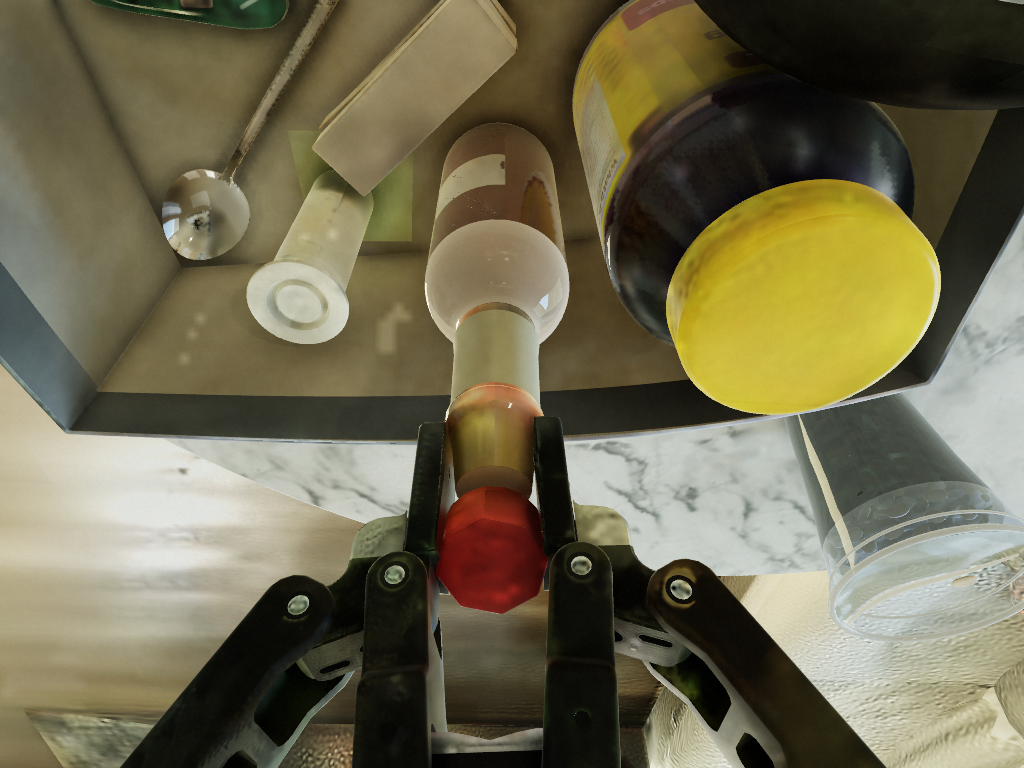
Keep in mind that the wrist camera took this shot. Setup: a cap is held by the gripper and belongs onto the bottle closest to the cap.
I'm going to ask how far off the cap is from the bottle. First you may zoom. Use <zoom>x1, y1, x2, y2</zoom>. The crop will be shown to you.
<zoom>400, 410, 590, 600</zoom>
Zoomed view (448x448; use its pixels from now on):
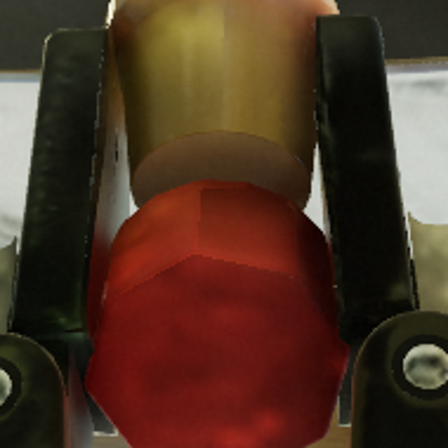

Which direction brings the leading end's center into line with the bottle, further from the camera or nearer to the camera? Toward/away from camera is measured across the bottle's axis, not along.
nearer

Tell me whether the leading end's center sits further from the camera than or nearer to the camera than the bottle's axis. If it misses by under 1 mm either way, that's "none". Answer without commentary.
further

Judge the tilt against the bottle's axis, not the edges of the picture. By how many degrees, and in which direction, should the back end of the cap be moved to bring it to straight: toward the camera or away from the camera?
24°, away from the camera

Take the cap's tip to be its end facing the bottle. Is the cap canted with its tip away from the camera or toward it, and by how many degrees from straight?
Tip away from the camera, 24°

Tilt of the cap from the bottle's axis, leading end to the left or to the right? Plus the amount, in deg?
right, 1°

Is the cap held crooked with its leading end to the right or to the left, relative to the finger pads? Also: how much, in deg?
0°
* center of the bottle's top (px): x=220, y=190
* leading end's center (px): x=220, y=286
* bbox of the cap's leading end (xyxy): [102, 180, 338, 388]
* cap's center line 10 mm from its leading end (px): x=218, y=342
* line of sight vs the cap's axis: 31°
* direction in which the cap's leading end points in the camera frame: [-0.01, -0.30, 0.95]
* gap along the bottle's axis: 6.6 mm
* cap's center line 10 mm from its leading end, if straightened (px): x=219, y=375
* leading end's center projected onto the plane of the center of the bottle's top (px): x=221, y=232
